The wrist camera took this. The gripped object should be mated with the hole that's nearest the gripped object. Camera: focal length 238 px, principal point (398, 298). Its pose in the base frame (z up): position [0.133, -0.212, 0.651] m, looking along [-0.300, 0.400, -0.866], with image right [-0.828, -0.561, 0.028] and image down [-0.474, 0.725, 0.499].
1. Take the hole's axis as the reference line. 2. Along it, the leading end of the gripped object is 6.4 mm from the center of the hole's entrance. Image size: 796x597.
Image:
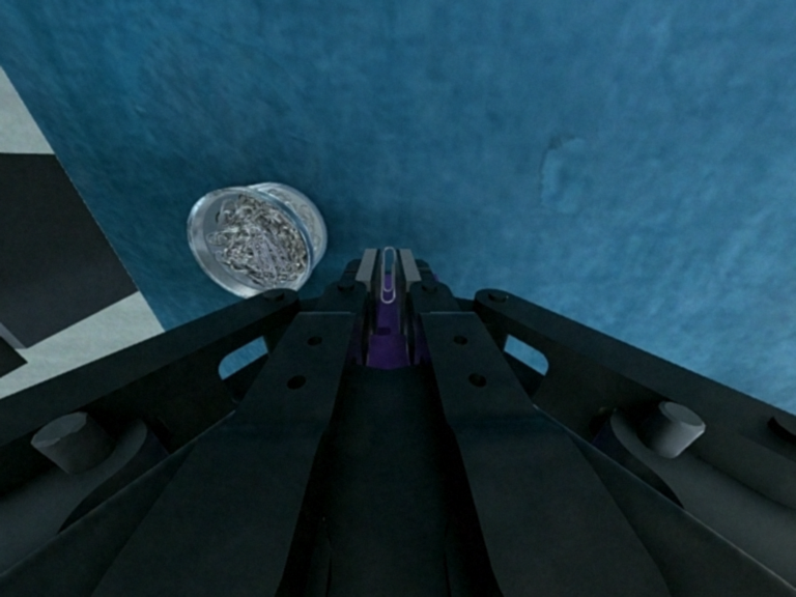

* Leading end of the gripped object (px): (388, 303)
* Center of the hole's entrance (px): (377, 331)
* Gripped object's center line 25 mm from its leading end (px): (388, 254)
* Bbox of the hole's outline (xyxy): [362, 326, 391, 335]
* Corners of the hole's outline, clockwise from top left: (364, 327), (390, 326), (391, 335), (362, 335)
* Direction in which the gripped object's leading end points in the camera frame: [-0.02, 0.93, 0.36]
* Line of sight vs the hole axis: 52°
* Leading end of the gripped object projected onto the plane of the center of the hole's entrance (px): (388, 313)
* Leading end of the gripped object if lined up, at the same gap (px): (376, 320)
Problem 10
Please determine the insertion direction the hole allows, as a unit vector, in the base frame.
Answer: [-0.56, 0.83, 0.00]
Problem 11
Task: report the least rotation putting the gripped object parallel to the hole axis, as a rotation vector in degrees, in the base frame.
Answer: [-7, -5, 1]
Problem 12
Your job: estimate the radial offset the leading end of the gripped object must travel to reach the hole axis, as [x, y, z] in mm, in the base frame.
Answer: [4.2, 2.8, 15.1]
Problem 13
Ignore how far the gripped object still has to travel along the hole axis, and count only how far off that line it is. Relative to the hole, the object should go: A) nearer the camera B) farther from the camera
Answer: A
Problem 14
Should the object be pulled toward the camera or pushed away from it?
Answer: pulled
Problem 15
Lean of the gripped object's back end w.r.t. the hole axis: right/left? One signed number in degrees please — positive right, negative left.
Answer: 2
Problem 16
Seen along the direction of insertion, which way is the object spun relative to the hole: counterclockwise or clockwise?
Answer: It's spun counterclockwise.
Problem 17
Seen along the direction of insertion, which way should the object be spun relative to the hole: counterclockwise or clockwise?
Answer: It should be spun clockwise.
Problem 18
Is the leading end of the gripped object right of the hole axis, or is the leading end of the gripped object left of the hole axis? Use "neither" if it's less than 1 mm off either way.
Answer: Right
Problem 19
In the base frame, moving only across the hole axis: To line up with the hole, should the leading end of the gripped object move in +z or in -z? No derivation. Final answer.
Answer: +z
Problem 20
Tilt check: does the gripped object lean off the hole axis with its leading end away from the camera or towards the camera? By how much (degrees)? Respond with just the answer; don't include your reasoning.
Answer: Towards, 9°
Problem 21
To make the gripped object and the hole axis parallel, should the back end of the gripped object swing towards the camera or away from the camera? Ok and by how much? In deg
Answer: Towards, 9°
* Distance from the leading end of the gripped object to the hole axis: 16.0 mm
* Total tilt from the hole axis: 9°
